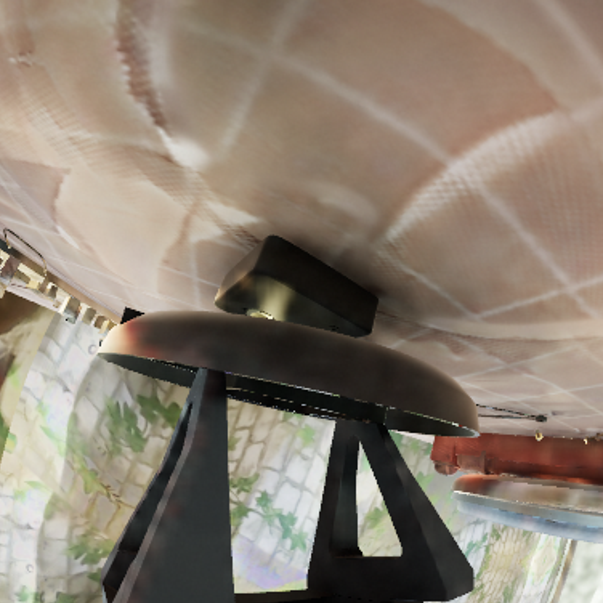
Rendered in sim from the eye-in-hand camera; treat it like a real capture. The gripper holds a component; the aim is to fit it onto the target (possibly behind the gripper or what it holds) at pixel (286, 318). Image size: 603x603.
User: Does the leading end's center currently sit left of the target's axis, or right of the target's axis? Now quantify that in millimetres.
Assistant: right, 5.6 mm
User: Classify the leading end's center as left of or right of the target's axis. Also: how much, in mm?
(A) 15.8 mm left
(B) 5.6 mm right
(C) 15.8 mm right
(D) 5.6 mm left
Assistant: B
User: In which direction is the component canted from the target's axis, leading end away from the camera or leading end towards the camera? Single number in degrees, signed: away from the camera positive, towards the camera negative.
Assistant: -4
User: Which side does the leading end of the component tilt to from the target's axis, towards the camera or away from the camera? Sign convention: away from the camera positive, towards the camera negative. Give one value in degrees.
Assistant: -4
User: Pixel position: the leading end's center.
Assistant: [287, 365]
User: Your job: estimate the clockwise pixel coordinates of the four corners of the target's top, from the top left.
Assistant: [209, 305], [256, 267], [376, 335], [304, 351]
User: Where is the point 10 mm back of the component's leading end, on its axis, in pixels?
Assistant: [281, 393]
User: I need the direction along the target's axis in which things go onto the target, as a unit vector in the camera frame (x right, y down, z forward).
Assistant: [0.30, -0.92, 0.24]
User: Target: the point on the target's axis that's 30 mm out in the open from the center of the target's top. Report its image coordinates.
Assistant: [259, 398]
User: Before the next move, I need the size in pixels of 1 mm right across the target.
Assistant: 2.8
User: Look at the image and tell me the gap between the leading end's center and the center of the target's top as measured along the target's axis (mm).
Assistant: 15.8 mm
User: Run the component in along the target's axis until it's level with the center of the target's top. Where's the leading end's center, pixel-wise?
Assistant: [300, 325]
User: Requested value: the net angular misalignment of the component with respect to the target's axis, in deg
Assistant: 7 deg
